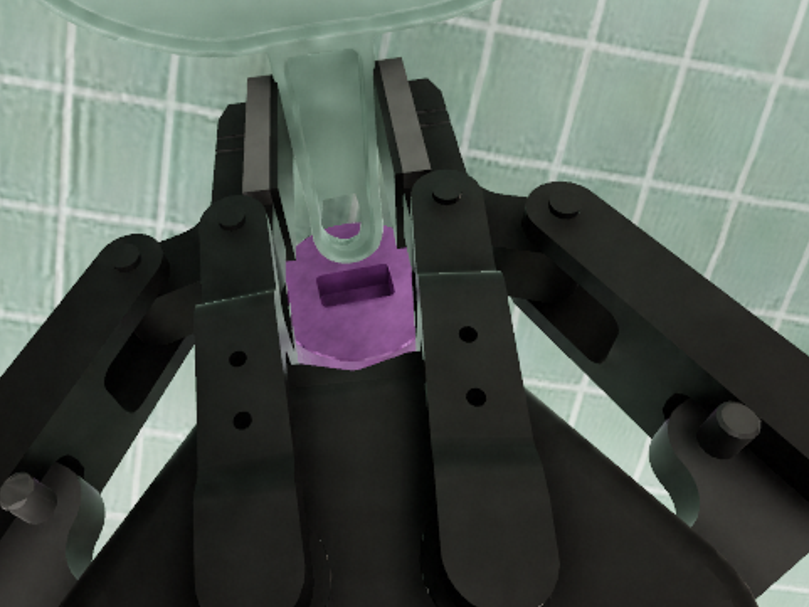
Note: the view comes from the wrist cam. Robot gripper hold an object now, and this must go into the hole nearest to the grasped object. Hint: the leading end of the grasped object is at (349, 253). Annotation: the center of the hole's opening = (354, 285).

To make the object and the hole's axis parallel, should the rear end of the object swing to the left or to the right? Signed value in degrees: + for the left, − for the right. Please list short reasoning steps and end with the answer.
Leading end at (349, 253)
50 mm back along its center line: (332, 135)
If it were straight, that would be at (333, 129)
The difference has a component of 1.6 px to the left
At about 4.09 px/mm, that's 1.6 / 4.09 = 0.4 mm
Its rear end leans asin(0.4 / 50) = 0° that way
Answer: 0
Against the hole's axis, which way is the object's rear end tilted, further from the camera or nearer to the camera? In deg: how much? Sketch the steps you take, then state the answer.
Leading end at (349, 253)
50 mm back along its center line: (332, 135)
If it were straight, that would be at (333, 129)
The difference has a component of 6.0 px nearer to the camera
At about 2.7 px/mm, that's 6.0 / 2.7 = 2.2 mm
Its rear end leans asin(2.2 / 50) = 3° that way, so its leading end points further from the camera
Answer: 3° nearer
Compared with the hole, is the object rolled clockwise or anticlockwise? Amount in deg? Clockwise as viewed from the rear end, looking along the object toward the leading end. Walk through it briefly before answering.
Across its leading end, its midline runs from (334, 255) to (365, 252)
Matched to the hole, that would run from (334, 256) to (365, 250)
So it's rolled about 5° clockwise
Answer: 5° clockwise
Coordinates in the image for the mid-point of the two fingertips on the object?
(330, 120)
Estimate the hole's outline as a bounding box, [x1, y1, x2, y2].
[315, 262, 395, 308]
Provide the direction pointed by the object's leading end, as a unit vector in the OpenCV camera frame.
[0.13, 0.59, 0.80]
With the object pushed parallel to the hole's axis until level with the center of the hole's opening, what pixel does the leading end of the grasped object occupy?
(354, 285)
